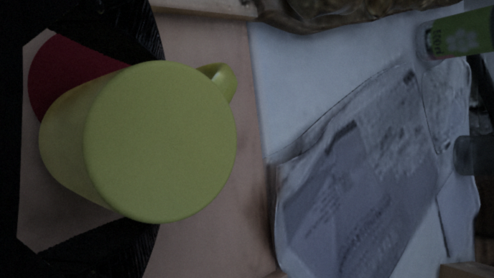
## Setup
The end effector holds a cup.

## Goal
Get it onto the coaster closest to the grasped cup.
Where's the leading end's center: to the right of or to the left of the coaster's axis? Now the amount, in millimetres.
3 mm left
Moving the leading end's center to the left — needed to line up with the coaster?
no
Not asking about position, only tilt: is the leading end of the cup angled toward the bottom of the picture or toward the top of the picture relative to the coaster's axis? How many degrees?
0.2° up
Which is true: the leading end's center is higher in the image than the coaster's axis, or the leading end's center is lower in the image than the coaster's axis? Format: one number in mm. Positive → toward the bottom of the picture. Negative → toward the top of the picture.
34
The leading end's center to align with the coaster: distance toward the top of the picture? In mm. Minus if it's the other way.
34
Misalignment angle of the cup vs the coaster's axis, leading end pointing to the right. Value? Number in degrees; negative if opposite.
-3.2
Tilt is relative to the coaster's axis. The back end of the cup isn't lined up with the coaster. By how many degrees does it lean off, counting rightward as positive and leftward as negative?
+3.2°
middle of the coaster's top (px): (109, 91)
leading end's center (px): (107, 139)
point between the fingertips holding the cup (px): (165, 141)
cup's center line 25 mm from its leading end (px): (121, 140)
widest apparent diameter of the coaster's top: 148 px
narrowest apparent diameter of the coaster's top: 129 px
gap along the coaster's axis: 4 mm
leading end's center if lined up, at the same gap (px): (111, 90)
